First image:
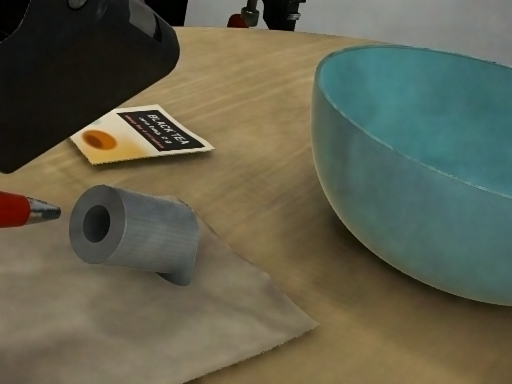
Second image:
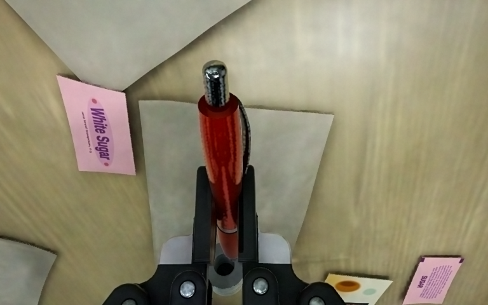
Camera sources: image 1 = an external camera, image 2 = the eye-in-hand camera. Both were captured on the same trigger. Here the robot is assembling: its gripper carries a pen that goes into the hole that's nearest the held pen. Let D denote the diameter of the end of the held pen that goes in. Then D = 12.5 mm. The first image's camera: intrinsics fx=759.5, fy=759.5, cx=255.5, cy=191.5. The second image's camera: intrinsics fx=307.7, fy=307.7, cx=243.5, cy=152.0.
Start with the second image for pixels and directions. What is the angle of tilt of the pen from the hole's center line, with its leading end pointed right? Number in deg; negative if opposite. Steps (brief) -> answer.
Leading end at (233, 258)
50 mm back along its center line: (230, 222)
If it were straight, that would be at (231, 234)
The difference has a component of 1.9 px left
At about 2.16 px/mm, that's 1.9 / 2.16 = 0.9 mm
Its tail end leans asin(0.9 / 50) = 1° that way, so its leading end points right
=> 1

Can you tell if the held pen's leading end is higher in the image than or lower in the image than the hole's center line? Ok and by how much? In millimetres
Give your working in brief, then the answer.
Leading end at (233, 258), hole at (224, 264)
Gap along the axis ≈ 12.5 mm
Pushed straight in, it lands at (233, 262)
Its miss has a component of 1.8 px up in the image
Scale that way ≈ 1.66 px/mm
Offset = 1.8 / 1.66 = 1.1 mm
=> higher, 1.1 mm
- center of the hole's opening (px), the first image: (96, 223)
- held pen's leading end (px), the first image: (58, 212)
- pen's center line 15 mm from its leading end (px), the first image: (20, 210)
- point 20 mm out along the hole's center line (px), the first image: (51, 215)
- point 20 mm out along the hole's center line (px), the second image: (222, 257)
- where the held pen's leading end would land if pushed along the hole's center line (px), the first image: (85, 217)
